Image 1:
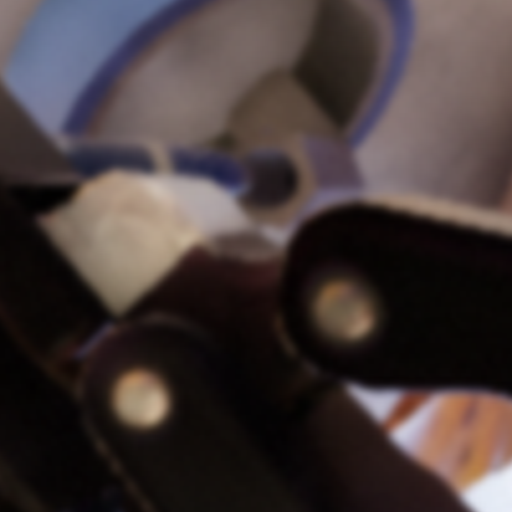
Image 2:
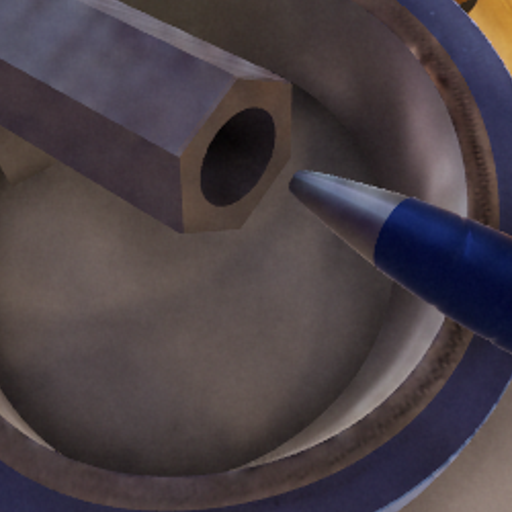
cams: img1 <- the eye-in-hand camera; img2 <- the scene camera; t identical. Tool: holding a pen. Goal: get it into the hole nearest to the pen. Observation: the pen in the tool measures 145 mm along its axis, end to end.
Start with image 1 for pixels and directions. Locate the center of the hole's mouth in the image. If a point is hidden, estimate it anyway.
(266, 178)
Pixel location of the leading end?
(247, 177)
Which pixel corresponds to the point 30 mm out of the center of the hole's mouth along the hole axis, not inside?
(214, 177)
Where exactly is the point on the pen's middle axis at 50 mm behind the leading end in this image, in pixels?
(139, 176)
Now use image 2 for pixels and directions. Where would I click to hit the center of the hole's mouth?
(239, 157)
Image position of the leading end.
(296, 181)
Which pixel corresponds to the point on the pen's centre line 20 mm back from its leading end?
(444, 258)
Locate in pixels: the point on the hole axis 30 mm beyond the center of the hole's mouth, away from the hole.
(457, 273)
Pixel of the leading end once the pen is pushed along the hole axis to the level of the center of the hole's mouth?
(248, 155)
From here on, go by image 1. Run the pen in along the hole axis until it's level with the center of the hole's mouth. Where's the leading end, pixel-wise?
(259, 177)
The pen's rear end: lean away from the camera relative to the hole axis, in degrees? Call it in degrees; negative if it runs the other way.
0
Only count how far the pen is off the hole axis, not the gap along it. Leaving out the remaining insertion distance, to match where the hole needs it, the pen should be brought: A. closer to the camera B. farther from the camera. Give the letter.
A
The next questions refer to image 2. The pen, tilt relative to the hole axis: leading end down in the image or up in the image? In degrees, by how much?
0°
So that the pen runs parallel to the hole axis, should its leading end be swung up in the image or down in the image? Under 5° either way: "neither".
neither
